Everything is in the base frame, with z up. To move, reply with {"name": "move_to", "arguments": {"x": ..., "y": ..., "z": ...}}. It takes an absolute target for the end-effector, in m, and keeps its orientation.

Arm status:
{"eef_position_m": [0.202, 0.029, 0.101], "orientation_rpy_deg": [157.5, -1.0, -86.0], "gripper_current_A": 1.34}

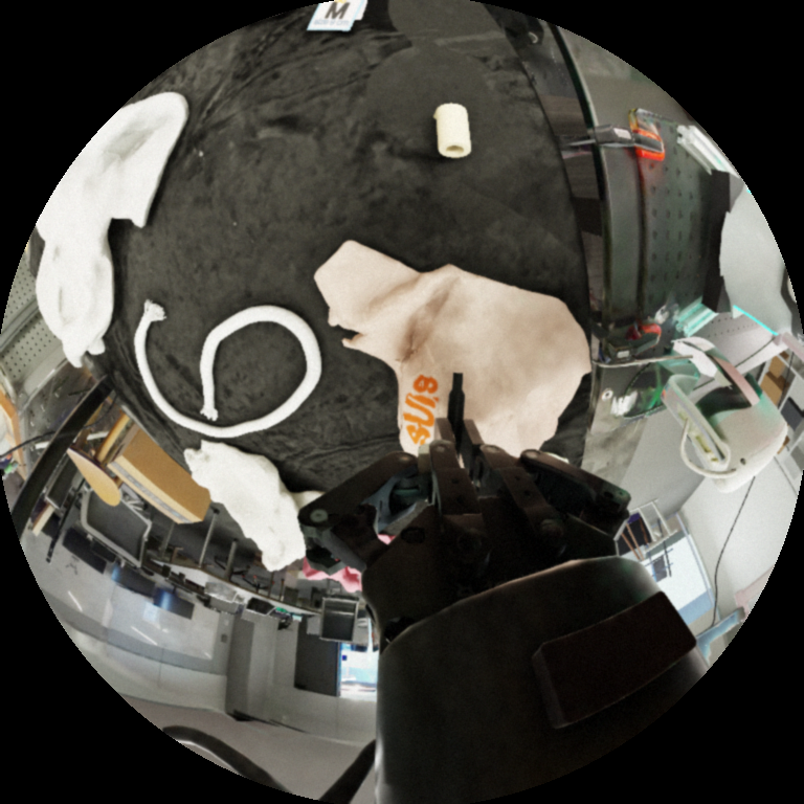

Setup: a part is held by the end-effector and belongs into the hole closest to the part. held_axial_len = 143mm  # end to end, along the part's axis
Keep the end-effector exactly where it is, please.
{"name": "move_to", "arguments": {"x": 0.202, "y": 0.029, "z": 0.101}}
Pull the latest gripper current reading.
1.34 A
